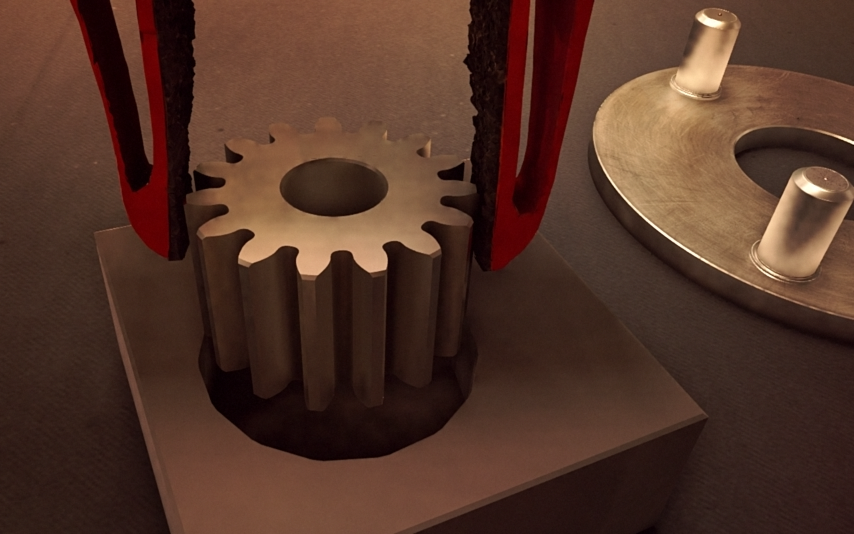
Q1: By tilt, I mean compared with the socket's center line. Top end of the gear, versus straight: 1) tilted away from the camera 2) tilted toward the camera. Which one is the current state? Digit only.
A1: 1
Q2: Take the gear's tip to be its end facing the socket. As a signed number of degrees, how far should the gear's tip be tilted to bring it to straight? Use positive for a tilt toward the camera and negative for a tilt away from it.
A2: -2°
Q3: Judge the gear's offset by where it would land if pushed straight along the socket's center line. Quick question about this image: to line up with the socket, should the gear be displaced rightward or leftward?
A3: It should be displaced rightward.
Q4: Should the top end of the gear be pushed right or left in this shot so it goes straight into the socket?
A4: Right.
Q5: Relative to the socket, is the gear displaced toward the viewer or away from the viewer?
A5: Away from the viewer
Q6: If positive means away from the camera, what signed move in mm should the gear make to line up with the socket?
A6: -2.1 mm
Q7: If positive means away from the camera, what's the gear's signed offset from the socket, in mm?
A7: +2.1 mm
